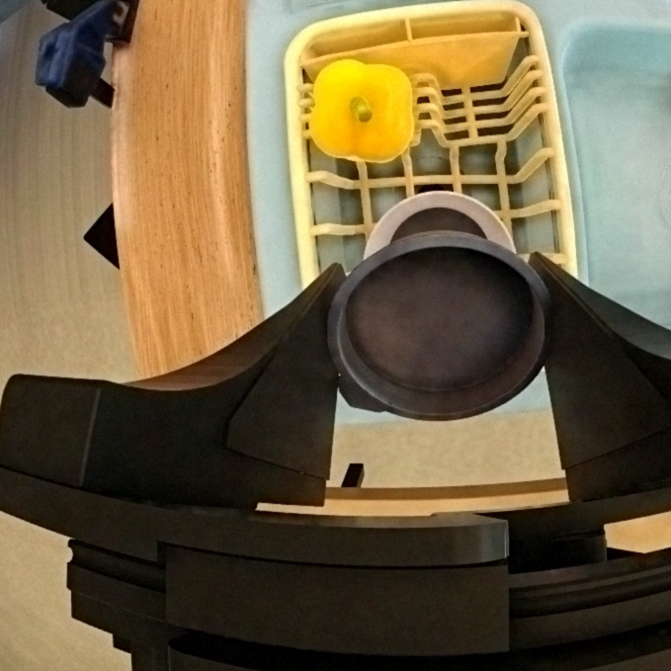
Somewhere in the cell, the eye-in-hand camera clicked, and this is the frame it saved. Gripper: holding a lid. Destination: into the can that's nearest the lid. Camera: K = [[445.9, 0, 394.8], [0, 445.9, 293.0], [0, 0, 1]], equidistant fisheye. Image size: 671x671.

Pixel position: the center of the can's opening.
(440, 268)
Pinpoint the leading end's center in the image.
(440, 319)
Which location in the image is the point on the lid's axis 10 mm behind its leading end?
(441, 338)
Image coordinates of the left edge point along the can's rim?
(365, 268)
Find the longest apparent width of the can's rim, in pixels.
150
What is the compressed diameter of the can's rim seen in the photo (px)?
148
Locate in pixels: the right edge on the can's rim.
(515, 269)
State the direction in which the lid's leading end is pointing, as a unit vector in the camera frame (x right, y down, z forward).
[0.04, -0.51, 0.86]
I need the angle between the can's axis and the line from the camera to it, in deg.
4
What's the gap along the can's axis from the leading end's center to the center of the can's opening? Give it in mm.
Hard to tell from nearly end-on: probably 29 to 48 mm. A look from the side would help.
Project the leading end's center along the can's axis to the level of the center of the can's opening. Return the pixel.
(439, 300)
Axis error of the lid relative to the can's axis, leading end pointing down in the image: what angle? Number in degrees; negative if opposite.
-24
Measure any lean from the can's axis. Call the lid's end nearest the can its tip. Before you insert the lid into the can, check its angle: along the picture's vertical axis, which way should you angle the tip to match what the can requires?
Down
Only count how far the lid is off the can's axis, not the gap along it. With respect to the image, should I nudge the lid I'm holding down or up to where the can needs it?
up
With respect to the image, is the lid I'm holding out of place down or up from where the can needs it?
down
